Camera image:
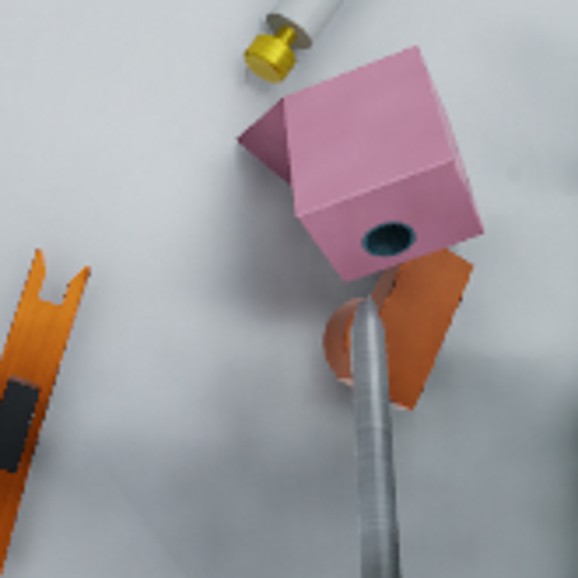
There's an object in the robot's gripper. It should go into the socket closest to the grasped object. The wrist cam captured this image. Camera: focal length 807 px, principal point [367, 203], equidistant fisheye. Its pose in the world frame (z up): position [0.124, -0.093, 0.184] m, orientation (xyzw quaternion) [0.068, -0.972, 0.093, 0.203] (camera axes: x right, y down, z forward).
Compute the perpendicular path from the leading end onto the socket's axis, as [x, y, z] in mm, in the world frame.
[-3.0, -3.7, 5.7]
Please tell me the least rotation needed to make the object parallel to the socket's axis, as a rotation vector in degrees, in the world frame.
[6, -2, 3]
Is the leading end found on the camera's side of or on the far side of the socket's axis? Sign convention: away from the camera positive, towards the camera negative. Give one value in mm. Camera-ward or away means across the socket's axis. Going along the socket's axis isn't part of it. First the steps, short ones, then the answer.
Leading end at [366, 301], socket at [388, 239]
Gap along the axis ≈ 9.3 mm
Pushed straight in, it lands at [358, 260]
Its miss has a component of 14.7 px away from the camera
Scale that way ≈ 3.38 px/mm
Offset = 14.7 / 3.38 = 4.3 mm
Answer: +4.3
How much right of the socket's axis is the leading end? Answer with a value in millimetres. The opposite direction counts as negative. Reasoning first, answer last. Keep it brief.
Leading end at [366, 301], socket at [388, 239]
Gap along the axis ≈ 9.3 mm
Pushed straight in, it lands at [358, 260]
Its miss has a component of 33.3 px left
Scale that way ≈ 5.47 px/mm
Offset = 33.3 / 5.47 = 6.1 mm
Answer: -6.1
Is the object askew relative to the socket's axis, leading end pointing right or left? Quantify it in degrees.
Right, 6 deg
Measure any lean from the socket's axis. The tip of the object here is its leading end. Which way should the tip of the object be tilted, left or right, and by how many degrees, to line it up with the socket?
Left, 6 degrees
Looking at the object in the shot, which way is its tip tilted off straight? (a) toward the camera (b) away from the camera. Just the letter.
a
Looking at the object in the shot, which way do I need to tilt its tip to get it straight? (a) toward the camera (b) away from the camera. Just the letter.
b
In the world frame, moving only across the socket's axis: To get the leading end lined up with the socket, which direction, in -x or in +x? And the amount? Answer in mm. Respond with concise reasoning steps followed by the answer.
Move right ≈ 6.1 mm, along [-0.86, -0.28, 0.43]
Move away from the camera ≈ -4.4 mm, along [-0.51, 0.47, -0.72]
x: 6.1 × -0.86 + -4.4 × -0.51 = -3.0 mm
Answer: -x, 3.0 mm
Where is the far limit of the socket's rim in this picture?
[391, 254]
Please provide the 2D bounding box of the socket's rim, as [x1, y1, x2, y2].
[366, 224, 411, 254]
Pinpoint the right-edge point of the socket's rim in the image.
[411, 235]
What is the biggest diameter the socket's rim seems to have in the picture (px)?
47 px
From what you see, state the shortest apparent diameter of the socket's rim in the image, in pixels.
29 px
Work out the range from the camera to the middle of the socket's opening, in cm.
14.6 cm
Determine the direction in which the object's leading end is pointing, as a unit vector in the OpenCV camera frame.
[-0.05, -0.79, 0.62]
